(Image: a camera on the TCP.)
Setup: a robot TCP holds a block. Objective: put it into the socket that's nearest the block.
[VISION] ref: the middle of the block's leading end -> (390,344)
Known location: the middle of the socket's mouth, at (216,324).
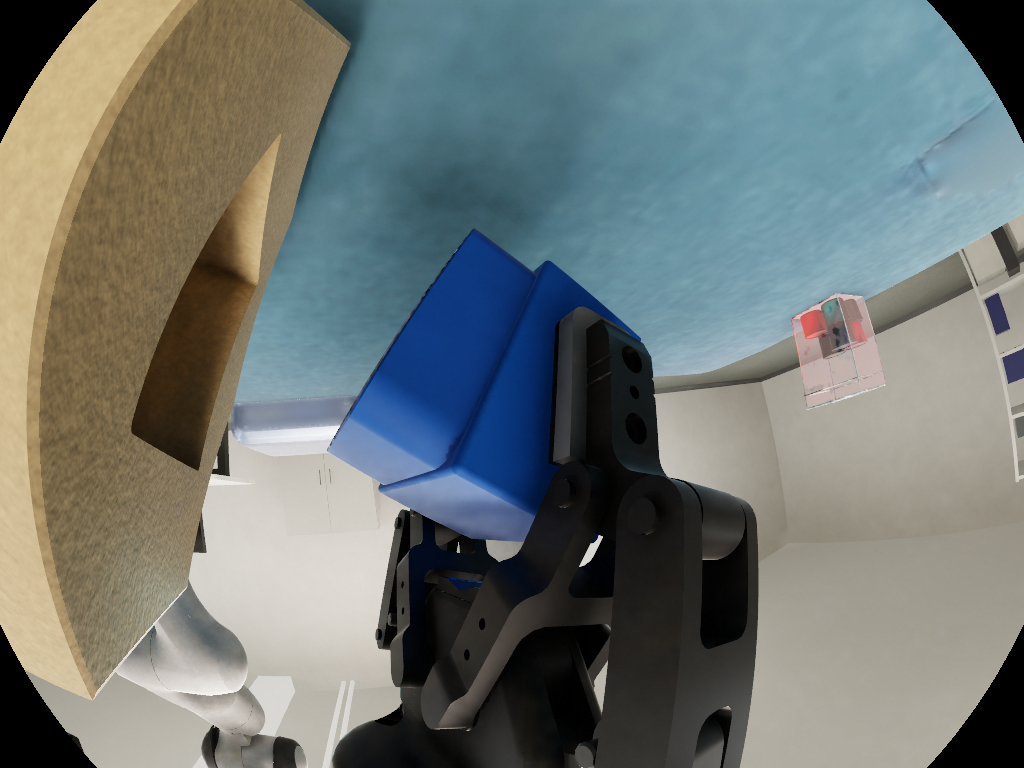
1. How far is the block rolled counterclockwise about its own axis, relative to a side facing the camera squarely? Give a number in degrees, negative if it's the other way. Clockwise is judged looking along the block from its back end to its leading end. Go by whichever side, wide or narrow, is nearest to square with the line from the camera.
-28

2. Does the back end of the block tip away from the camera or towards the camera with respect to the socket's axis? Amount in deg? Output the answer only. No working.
11° towards

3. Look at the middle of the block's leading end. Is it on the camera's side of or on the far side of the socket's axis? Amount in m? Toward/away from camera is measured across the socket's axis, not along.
0.0066 m to the far side

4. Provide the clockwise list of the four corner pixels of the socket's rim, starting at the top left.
(282,131), (258,282), (198,471), (129,431)

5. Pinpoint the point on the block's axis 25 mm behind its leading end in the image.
(465,393)

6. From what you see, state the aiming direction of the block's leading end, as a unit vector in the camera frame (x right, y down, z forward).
[-0.78, -0.53, -0.32]

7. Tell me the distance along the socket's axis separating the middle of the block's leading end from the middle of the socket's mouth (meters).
0.0455

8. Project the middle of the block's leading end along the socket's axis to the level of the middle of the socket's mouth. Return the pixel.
(232,292)

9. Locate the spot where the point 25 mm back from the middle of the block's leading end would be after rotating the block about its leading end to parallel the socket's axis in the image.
(469,371)

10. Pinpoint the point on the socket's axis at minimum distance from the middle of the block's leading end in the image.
(385,377)
